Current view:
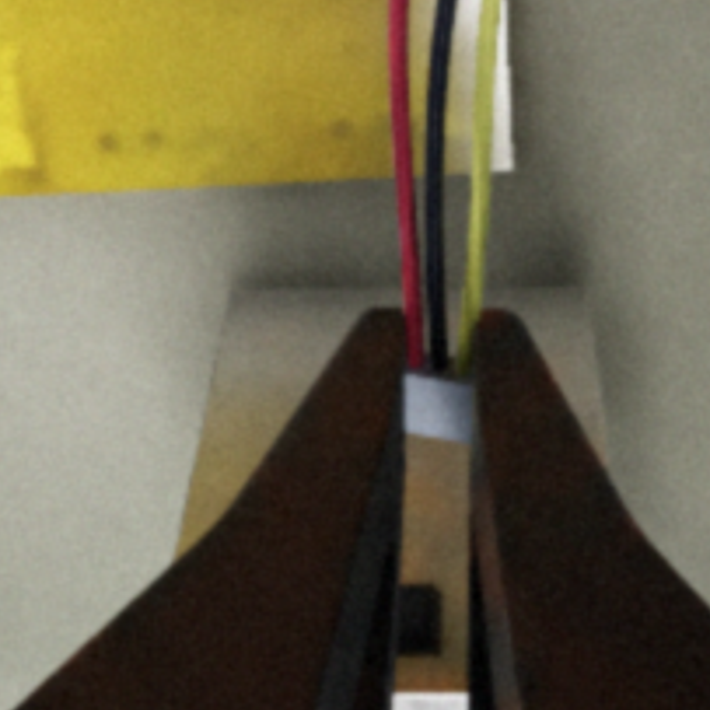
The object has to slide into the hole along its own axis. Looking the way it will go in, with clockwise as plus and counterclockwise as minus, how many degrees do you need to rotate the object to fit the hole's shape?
-13.0°
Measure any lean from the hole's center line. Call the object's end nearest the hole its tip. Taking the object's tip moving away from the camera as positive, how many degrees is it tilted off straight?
4.7°
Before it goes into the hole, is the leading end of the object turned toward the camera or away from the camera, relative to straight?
away
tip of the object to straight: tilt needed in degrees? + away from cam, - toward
-4.7°
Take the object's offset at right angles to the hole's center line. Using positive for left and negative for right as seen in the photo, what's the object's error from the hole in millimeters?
-6.0 mm
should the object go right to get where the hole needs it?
no
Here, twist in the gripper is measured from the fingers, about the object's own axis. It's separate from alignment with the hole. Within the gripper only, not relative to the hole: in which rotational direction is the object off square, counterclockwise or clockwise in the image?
Clockwise
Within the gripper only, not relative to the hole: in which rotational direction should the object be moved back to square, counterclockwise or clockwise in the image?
Counterclockwise
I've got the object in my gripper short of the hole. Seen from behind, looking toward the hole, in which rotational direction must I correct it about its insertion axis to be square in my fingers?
Counter-clockwise
